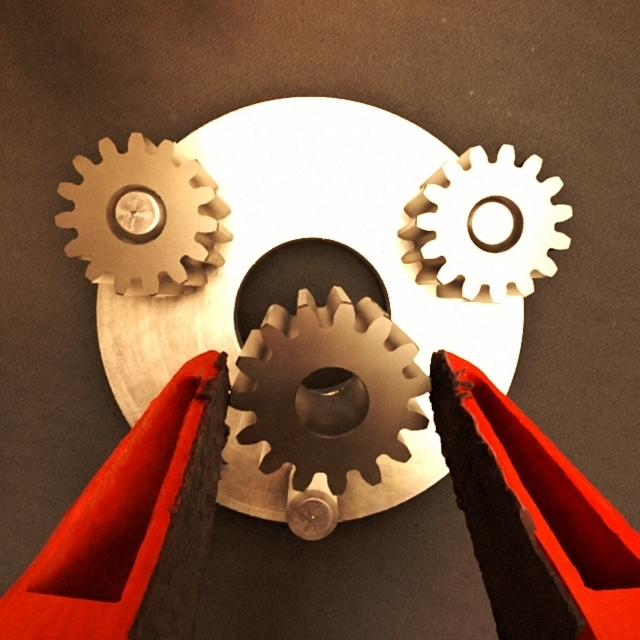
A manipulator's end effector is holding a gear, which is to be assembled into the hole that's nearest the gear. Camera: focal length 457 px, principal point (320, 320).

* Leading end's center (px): (325, 367)
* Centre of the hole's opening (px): (312, 316)
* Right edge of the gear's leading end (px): (406, 366)
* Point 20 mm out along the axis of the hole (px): (314, 320)
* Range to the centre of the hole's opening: 14.7 cm
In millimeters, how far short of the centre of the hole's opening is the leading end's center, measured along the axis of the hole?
Hard to tell from nearly end-on: about 24 to 40 mm. A look from the side would settle it.
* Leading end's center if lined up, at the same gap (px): (314, 322)
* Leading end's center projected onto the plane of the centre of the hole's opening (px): (321, 352)
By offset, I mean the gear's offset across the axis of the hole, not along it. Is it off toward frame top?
No
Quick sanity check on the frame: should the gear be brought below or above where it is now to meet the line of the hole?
Above
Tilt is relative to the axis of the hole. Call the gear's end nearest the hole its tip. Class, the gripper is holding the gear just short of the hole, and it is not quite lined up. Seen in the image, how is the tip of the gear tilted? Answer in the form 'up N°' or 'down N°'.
up 7°
